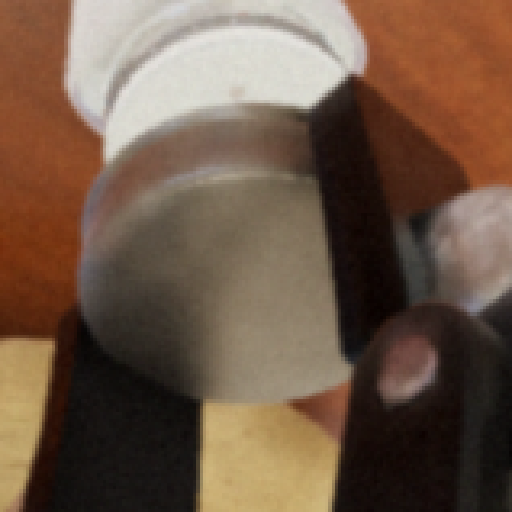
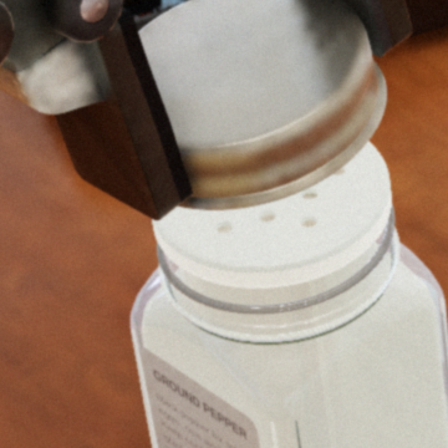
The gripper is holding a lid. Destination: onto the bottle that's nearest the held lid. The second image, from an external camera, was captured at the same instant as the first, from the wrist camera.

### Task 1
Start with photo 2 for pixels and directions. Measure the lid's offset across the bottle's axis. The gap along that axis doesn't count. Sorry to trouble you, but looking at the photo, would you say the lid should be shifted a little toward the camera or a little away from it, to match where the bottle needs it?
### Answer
away
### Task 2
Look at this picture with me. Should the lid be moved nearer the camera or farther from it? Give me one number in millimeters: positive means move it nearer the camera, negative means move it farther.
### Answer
-1.6 mm
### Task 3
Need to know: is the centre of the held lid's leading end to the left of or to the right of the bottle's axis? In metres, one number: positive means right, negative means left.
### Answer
-0.0013
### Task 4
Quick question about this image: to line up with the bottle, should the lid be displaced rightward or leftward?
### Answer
It should be displaced rightward.
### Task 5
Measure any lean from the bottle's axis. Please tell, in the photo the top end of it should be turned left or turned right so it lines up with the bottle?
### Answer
right
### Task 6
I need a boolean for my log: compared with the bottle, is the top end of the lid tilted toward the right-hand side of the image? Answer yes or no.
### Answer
no
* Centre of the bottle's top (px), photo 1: [240, 161]
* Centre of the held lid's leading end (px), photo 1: [249, 241]
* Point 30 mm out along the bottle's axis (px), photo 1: [275, 310]
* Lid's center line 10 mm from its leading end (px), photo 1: [251, 295]
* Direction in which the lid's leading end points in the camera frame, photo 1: [0.03, -0.55, 0.84]
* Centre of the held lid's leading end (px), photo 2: [251, 120]
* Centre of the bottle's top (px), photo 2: [269, 187]
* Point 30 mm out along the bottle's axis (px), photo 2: [248, 41]
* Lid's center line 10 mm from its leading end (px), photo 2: [236, 71]
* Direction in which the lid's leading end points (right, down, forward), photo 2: [0.18, 0.74, 0.65]
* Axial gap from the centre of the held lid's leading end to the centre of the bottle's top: 0.0155 m
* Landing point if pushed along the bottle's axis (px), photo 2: [262, 194]
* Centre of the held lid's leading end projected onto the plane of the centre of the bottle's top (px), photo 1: [233, 171]
